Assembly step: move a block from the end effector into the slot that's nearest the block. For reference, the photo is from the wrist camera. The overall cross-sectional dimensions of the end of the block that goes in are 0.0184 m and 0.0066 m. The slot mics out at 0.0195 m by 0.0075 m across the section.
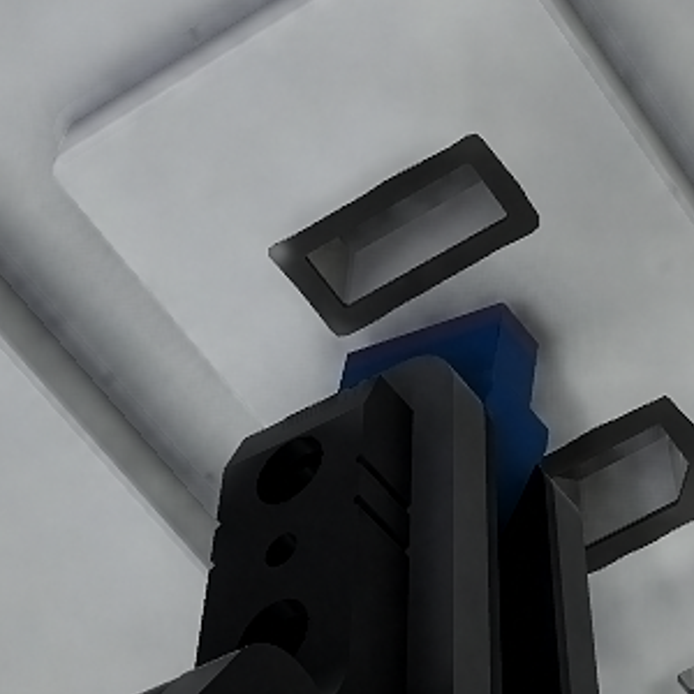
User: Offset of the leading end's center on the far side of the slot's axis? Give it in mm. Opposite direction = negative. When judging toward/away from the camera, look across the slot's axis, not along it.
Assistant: 9.8
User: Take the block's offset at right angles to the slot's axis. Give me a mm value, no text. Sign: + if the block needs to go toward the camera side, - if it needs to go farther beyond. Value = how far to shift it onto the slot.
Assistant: 9.8
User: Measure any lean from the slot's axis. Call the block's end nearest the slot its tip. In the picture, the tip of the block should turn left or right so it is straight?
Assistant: left
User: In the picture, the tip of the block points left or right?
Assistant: right
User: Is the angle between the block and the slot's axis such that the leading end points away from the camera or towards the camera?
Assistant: Towards
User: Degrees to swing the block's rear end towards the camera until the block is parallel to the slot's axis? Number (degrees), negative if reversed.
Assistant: 16
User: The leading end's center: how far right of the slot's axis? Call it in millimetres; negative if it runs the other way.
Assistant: 3.9
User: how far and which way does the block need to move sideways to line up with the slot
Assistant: 3.9 mm left
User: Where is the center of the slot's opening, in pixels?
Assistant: (406, 237)
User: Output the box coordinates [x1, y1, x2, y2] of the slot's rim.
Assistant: [310, 166, 506, 305]
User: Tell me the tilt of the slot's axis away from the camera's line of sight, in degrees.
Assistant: 30°
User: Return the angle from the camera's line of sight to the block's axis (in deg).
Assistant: 51°
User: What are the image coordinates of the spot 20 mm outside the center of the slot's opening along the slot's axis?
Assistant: (398, 355)
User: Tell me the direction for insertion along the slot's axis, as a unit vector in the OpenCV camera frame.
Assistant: [0.01, -0.40, 0.92]
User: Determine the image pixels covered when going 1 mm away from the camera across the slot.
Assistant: 8.9
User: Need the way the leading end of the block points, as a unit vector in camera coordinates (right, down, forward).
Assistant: [0.14, -0.63, 0.76]
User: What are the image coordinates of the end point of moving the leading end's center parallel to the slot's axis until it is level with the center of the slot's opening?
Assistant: (441, 324)
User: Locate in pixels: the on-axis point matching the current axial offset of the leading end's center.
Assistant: (404, 260)
